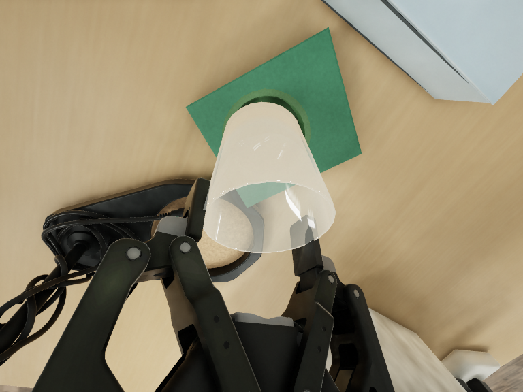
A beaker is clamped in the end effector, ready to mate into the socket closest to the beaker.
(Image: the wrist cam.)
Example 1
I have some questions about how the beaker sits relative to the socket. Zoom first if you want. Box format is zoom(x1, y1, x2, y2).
zoom(150, 80, 370, 300)
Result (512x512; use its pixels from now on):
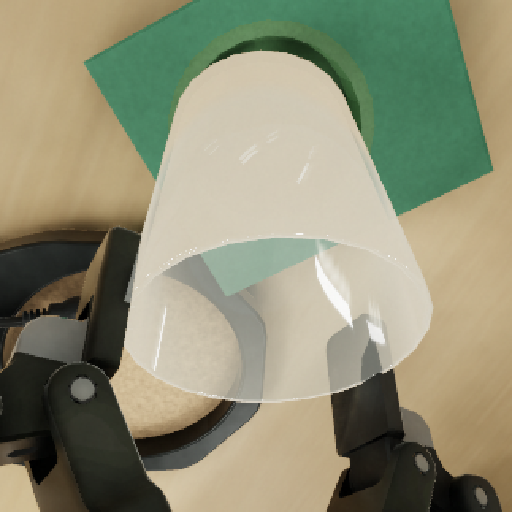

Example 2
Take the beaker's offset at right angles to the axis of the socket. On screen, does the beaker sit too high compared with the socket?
Yes

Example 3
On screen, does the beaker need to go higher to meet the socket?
No

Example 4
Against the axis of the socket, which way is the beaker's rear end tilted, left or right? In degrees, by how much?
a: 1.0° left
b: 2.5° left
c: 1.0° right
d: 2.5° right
b

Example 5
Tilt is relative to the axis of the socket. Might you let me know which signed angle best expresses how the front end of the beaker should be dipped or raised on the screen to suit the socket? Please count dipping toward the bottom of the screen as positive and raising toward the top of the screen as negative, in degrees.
+23.6°

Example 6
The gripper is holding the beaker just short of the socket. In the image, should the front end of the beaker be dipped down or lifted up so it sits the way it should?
down

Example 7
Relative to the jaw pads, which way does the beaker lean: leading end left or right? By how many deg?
1.2° left

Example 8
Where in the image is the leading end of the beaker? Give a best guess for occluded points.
(261, 135)

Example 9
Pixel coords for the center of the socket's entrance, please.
(272, 135)

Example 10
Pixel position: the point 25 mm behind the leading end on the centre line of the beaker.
(265, 184)

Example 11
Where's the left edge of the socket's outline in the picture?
(181, 136)

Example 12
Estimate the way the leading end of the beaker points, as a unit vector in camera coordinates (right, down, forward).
[-0.04, -0.77, 0.63]

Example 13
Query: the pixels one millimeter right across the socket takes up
2.7

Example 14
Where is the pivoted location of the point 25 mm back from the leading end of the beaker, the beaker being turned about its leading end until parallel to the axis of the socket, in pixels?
(269, 153)

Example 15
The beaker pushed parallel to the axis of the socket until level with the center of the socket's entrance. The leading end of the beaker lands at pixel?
(258, 127)
